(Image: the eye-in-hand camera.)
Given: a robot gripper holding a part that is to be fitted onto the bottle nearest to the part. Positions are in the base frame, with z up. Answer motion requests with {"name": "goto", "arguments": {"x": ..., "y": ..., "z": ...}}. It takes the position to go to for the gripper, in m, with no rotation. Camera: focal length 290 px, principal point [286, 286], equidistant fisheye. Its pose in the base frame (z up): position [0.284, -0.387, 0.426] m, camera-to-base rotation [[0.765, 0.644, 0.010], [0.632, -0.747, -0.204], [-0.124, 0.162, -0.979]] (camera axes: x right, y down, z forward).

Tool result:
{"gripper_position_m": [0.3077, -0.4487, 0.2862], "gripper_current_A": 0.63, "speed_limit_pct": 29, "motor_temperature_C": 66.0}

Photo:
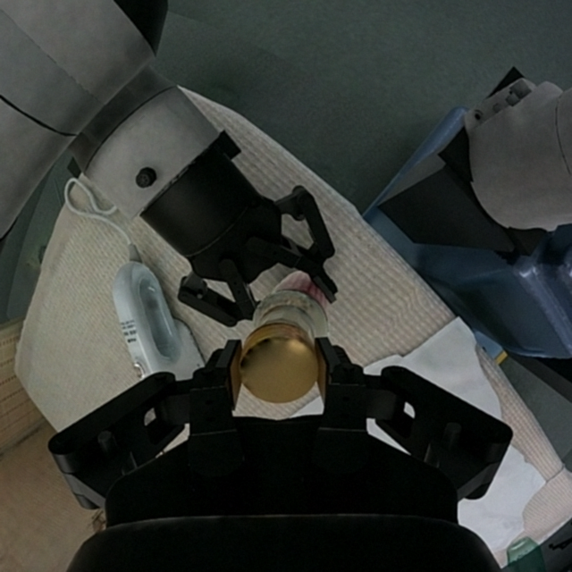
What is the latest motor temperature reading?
66.0 C
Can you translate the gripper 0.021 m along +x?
{"name": "goto", "arguments": {"x": 0.3287, "y": -0.4487, "z": 0.2862}}
